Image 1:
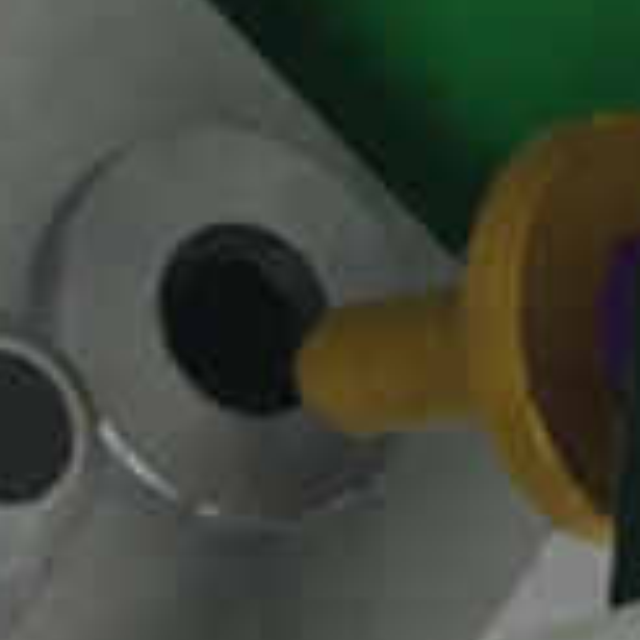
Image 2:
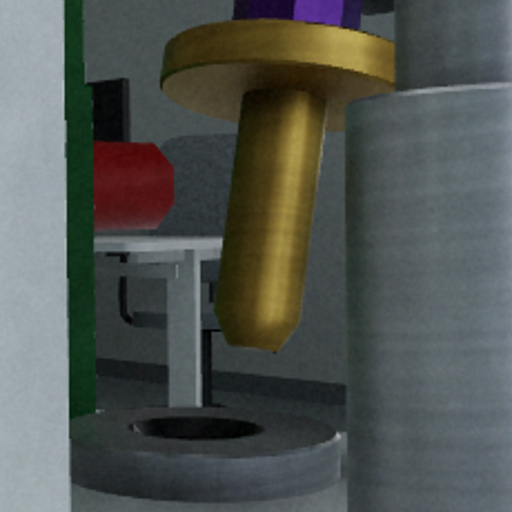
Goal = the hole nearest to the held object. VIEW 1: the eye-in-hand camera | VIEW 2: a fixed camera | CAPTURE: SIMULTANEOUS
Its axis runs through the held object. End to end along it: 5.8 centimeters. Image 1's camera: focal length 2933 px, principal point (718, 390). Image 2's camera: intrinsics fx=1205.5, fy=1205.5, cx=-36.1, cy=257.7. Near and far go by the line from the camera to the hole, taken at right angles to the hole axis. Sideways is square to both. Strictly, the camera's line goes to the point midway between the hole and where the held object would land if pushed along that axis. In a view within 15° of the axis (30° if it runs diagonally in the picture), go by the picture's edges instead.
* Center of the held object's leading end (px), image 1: (323, 372)
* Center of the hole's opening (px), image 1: (247, 319)
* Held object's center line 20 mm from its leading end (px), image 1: (563, 340)
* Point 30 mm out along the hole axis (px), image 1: (527, 178)
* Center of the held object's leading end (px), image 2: (252, 349)
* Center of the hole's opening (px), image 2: (195, 427)
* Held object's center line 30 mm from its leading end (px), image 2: (292, 39)
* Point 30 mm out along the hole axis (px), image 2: (192, 108)
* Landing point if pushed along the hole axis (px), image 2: (253, 427)
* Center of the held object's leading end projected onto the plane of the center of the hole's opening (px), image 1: (260, 401)
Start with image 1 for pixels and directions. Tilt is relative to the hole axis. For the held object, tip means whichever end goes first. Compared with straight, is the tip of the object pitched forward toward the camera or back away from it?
The tip is pitched forward toward the camera.
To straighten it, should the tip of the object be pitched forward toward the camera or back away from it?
The tip should be pitched back away from the camera.
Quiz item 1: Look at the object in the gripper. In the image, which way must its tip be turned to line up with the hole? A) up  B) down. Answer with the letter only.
B
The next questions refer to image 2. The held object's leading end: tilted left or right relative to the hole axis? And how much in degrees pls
Left, 7.9°
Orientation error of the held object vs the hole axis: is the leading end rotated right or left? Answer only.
Left
